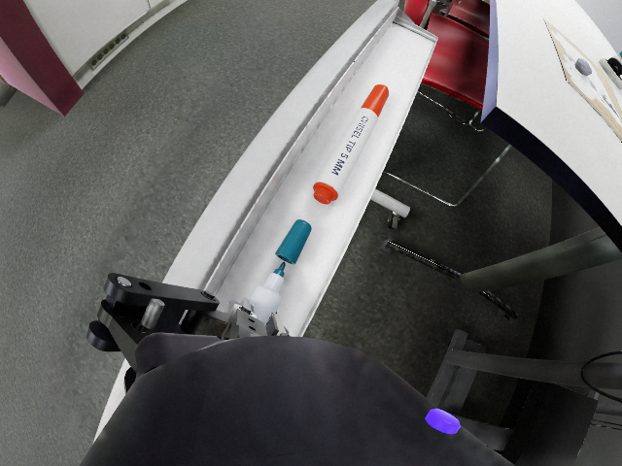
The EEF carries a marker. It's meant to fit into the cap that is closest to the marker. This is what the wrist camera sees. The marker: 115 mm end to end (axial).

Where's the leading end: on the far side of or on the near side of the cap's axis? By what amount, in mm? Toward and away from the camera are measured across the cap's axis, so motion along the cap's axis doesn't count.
Hard to tell from this view: probably between 5.0 mm to the near side and 14.0 mm to the far side. I'd look again from closer, or from another side.

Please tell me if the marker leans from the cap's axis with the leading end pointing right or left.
left

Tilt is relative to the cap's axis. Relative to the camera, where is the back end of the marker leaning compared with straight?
Toward the camera
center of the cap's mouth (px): (284, 259)
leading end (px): (284, 261)
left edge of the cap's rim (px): (277, 255)
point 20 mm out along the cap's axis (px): (270, 285)
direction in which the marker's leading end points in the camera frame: [0.37, -0.78, 0.50]
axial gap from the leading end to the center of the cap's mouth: 1.2 mm
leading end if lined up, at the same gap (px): (283, 261)
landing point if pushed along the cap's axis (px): (285, 260)
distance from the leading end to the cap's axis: 0.7 mm
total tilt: 14°
